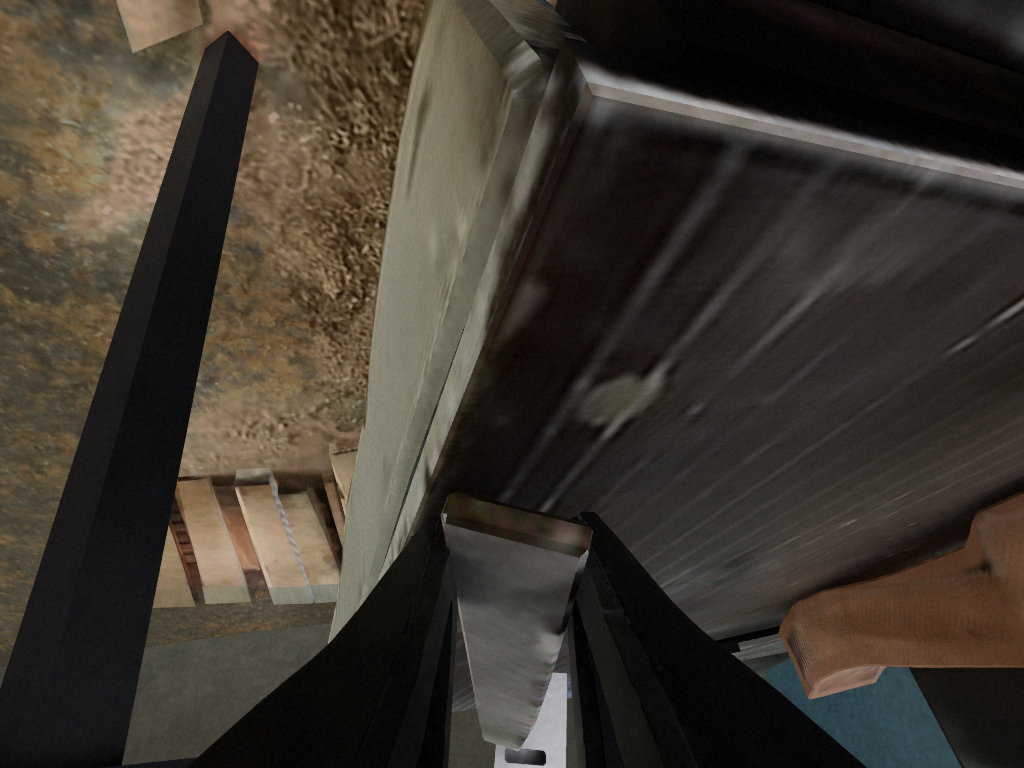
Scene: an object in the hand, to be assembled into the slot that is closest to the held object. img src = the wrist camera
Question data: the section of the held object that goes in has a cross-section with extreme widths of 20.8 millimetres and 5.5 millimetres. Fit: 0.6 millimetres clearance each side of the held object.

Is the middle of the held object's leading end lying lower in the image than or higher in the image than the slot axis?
Higher
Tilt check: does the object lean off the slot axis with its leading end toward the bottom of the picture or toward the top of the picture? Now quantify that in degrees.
Down, 4 deg
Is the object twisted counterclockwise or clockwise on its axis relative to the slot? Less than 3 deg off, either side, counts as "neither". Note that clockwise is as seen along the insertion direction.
Clockwise
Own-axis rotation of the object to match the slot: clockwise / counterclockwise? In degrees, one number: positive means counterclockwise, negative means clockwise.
11
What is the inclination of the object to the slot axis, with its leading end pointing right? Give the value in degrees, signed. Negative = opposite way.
-1
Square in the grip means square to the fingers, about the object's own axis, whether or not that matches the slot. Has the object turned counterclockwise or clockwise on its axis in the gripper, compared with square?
Clockwise
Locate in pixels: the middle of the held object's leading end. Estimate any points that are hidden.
(501, 740)
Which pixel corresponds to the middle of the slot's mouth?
(525, 756)
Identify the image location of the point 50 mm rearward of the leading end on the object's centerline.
(502, 729)
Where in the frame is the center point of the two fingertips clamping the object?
(511, 541)
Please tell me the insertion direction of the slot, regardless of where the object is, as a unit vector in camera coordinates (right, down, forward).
[0.00, 0.56, 0.83]
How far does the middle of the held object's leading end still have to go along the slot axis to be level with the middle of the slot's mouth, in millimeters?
Unclear from nearly end-on: probably 0 to 14 mm. A look from the side would help.
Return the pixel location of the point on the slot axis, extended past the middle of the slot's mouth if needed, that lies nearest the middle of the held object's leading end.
(525, 756)
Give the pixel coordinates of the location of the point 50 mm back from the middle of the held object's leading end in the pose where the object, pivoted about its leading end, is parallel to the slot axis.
(499, 738)
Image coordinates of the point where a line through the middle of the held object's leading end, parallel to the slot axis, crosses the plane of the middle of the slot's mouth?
(501, 740)
